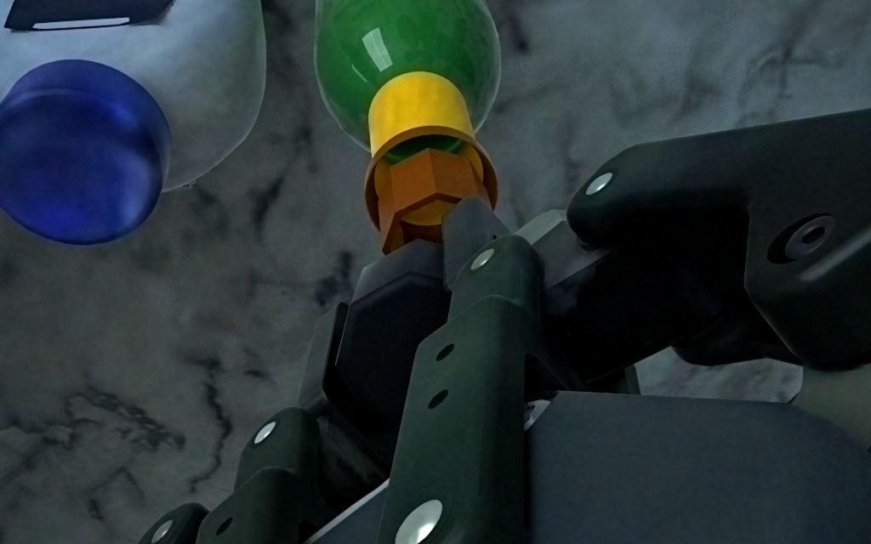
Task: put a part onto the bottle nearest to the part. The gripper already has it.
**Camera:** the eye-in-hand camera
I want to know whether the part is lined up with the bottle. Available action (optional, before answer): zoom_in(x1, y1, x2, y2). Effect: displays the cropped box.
zoom_in(260, 120, 580, 440)
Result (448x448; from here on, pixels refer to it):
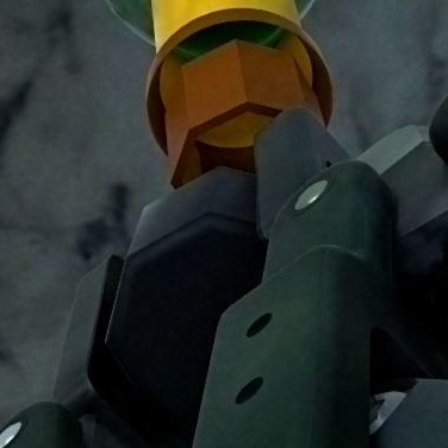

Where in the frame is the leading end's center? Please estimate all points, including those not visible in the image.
(235, 267)

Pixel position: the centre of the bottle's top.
(253, 173)

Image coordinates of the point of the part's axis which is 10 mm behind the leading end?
(231, 296)

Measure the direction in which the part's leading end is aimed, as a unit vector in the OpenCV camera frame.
[0.04, -0.30, 0.95]

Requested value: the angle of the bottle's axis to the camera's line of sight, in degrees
33

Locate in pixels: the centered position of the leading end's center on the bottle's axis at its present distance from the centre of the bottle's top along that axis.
(267, 252)

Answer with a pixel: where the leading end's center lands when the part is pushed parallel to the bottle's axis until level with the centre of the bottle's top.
(224, 187)

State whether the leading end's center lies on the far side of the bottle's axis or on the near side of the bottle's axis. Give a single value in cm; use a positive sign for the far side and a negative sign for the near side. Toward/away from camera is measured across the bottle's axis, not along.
0.14

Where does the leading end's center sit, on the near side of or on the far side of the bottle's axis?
Far side

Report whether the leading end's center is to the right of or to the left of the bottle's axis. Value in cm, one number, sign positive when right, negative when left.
-0.41

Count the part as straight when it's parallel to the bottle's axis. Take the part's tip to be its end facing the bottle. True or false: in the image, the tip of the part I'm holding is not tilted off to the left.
True

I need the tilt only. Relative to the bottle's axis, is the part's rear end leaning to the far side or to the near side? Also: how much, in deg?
17° to the near side

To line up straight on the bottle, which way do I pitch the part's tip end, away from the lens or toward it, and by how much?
Toward the lens, 17°
